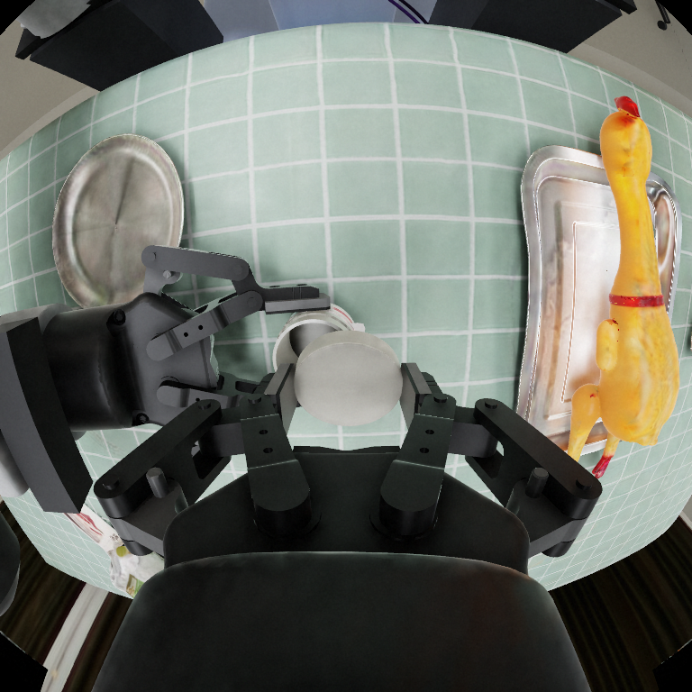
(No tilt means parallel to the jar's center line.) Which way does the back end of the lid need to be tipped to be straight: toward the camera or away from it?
The back end needs to be tipped toward the camera.

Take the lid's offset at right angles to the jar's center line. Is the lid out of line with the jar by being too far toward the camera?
No

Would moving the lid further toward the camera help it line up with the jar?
Yes

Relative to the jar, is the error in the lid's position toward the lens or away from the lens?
Away from the lens

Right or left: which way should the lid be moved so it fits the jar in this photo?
left

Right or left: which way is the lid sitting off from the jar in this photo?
right

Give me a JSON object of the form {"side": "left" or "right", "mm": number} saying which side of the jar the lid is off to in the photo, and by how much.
{"side": "right", "mm": 18.3}
